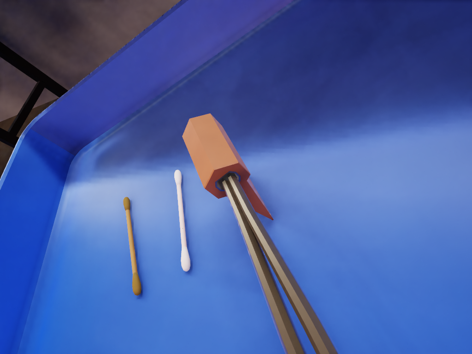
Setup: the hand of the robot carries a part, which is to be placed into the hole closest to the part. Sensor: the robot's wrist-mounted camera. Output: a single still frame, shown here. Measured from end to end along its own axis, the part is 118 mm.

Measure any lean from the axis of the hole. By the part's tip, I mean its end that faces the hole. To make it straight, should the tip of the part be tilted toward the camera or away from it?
The tip should be tilted 4.0° toward the camera.
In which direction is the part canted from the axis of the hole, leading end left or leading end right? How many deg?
Right, 1.3 degrees
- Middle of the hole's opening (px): [228, 181]
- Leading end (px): [229, 182]
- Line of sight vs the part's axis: 44.6 degrees
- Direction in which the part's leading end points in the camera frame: [-0.31, -0.62, 0.72]
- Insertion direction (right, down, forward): [-0.36, -0.66, 0.67]
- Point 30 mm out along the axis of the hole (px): [260, 244]
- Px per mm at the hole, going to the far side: 1.7
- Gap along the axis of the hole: 1.0 mm
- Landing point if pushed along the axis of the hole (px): [229, 180]
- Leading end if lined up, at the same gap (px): [228, 183]
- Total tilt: 4.3 degrees
